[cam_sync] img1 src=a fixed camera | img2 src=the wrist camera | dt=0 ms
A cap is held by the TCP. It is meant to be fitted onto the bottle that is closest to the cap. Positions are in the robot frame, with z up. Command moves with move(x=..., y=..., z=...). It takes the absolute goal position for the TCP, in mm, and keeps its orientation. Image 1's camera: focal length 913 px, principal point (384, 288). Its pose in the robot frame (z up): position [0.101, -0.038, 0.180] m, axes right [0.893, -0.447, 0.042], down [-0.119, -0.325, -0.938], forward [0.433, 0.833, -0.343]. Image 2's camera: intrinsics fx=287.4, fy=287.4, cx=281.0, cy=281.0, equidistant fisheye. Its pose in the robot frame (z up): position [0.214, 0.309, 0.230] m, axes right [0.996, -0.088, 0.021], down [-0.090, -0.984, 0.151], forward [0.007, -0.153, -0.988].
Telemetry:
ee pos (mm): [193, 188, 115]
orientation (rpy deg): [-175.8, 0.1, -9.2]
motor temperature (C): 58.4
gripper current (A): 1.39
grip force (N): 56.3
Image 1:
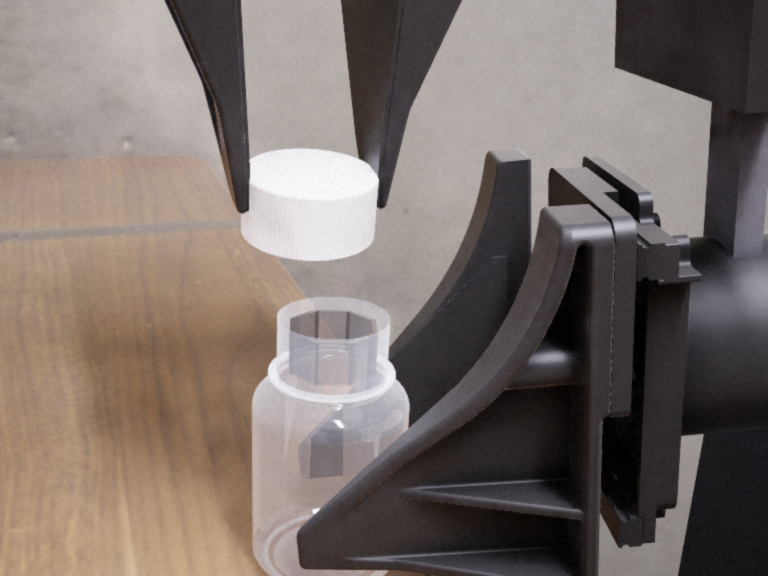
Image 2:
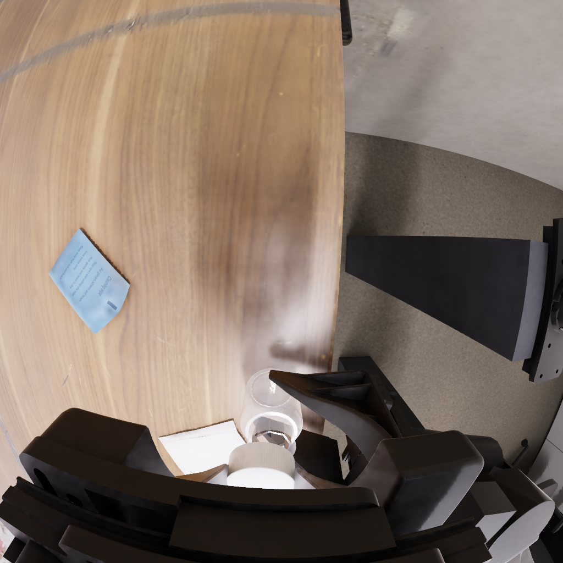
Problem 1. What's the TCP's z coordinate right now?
115
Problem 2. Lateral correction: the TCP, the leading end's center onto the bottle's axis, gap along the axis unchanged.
move(x=197, y=178, z=115)
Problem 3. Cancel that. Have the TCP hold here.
move(x=193, y=188, z=115)
